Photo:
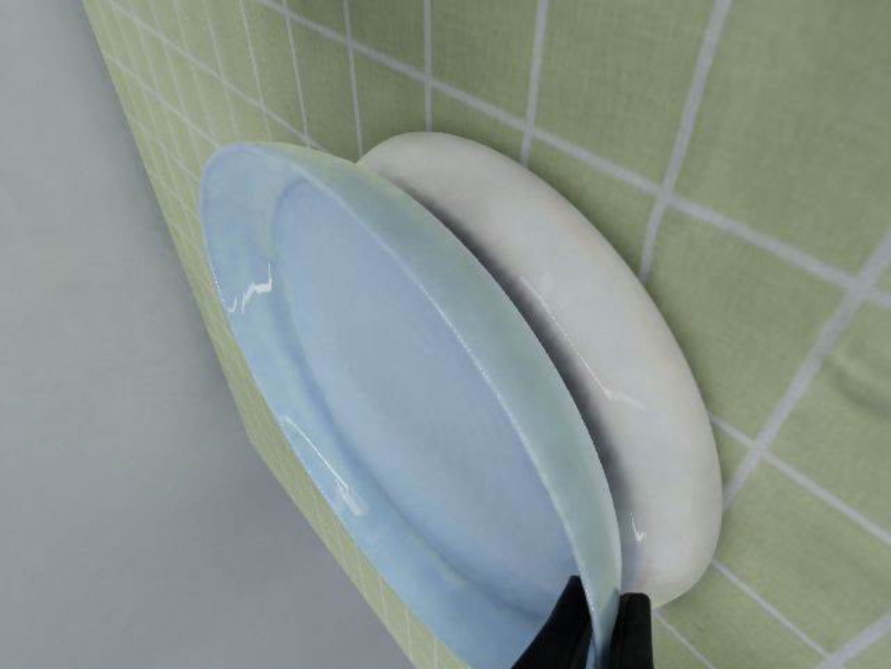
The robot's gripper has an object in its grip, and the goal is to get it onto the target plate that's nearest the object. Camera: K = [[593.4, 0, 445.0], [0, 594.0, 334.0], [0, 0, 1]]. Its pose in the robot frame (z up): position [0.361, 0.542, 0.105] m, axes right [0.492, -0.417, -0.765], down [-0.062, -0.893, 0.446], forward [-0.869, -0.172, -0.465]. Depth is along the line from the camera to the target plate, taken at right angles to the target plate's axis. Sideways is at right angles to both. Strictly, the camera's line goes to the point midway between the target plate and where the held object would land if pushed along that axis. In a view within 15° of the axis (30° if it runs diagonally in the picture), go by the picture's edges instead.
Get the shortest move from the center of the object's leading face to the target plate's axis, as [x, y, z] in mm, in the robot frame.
[-9.7, -10.2, 0.0]

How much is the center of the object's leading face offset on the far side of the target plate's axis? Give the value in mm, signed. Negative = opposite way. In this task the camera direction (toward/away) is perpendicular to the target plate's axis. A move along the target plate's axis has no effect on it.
-12.3

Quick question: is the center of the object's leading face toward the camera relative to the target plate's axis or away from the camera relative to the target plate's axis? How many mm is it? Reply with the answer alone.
12.3 mm toward

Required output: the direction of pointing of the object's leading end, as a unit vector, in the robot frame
[-0.01, 0.02, -1.00]

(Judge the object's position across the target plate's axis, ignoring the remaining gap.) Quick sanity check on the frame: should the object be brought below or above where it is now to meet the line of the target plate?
Below

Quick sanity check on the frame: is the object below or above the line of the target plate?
Above

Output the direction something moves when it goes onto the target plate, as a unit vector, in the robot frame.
[0.00, 0.00, -1.00]

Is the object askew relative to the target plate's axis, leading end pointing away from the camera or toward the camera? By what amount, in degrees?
0°

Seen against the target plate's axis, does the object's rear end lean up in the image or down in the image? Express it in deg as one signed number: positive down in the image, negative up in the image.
+1

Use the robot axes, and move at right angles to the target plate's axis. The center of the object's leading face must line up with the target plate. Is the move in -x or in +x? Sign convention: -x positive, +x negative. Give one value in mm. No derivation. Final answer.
+9.7

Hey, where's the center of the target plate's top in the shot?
[437, 413]

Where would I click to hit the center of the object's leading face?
[409, 406]

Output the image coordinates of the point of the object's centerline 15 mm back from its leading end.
[372, 431]

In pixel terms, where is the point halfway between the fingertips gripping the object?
[605, 609]

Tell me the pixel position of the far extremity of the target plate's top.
[378, 448]

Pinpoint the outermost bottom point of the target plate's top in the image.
[566, 617]

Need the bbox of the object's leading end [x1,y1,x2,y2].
[272, 155, 624, 626]

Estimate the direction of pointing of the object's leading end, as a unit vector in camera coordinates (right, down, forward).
[0.75, -0.46, 0.47]

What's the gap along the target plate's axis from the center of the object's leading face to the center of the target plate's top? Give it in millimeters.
12.0 mm

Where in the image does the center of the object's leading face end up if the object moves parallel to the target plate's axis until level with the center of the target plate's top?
[438, 388]

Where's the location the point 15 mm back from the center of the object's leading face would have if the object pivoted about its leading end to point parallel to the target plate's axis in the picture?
[371, 430]
